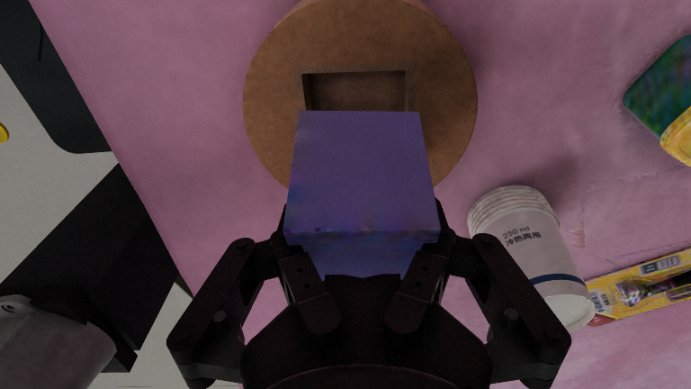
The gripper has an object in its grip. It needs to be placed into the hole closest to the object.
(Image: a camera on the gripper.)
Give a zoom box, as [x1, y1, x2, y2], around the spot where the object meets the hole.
[190, 0, 510, 320]
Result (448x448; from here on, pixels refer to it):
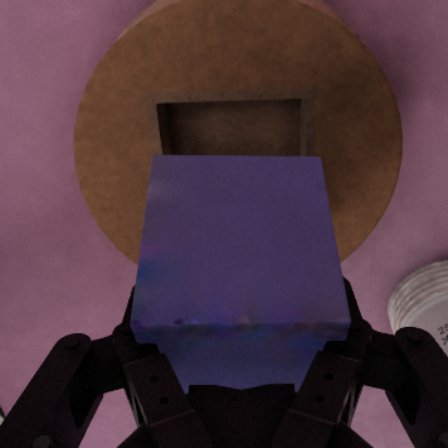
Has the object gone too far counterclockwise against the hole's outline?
No
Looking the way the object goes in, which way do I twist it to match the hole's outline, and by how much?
Counterclockwise, 2.9°
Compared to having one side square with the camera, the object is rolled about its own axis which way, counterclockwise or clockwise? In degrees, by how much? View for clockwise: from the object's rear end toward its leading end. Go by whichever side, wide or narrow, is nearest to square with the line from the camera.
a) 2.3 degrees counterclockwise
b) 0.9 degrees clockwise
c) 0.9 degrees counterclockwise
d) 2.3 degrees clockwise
d
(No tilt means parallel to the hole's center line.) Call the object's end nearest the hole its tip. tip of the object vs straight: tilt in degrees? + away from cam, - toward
-14.8°
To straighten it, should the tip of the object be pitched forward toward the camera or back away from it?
The tip should be pitched back away from the camera.
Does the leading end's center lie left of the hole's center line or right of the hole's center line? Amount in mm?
right, 0.6 mm
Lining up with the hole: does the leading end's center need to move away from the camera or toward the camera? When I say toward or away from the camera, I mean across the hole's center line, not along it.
toward
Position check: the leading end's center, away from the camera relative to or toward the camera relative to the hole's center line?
away
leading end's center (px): [236, 217]
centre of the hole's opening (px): [235, 174]
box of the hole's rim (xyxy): [155, 97, 312, 237]
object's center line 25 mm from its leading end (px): [237, 261]
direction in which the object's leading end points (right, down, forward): [0.01, -0.80, 0.60]
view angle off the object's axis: 46.5 degrees
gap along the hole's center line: 33.8 mm
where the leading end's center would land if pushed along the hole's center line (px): [237, 181]
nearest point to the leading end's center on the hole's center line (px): [235, 209]
